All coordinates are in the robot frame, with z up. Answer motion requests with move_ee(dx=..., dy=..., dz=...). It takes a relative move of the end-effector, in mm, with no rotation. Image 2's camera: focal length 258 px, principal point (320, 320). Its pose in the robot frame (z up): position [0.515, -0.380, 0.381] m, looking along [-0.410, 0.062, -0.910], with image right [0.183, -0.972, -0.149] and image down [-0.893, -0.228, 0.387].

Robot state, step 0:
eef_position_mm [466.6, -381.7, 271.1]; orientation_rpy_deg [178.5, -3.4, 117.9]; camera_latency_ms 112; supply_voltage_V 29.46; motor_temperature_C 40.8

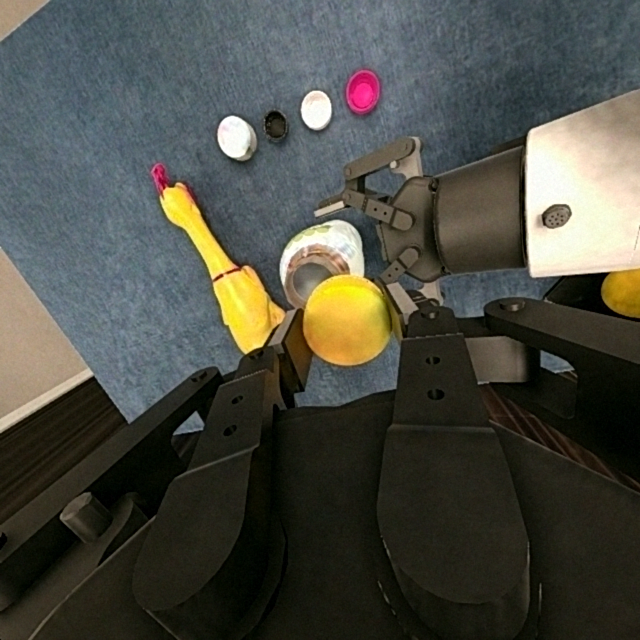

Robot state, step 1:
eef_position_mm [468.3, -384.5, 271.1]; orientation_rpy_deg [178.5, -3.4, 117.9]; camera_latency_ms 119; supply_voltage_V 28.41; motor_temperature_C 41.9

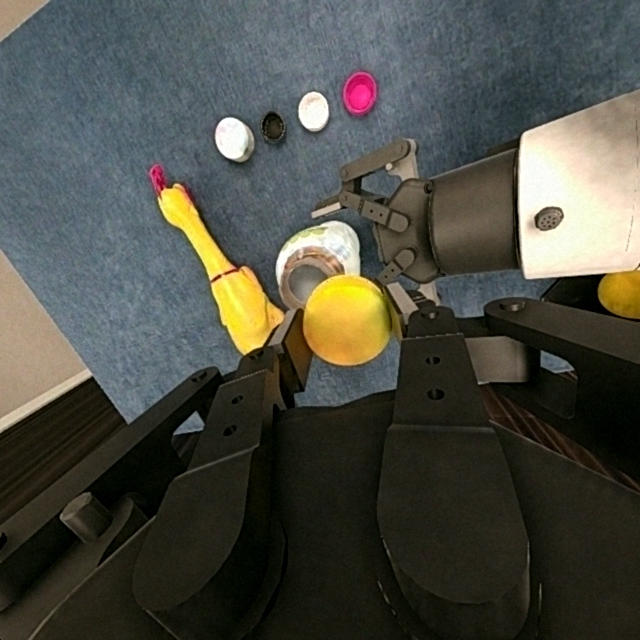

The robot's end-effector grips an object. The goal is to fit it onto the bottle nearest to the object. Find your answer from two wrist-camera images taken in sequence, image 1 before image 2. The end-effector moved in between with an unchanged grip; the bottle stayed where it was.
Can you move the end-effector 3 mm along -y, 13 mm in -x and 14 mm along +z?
move_ee(dx=-13.0, dy=-3.0, dz=14.0)
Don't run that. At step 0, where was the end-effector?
[466.6, -381.7, 271.1]
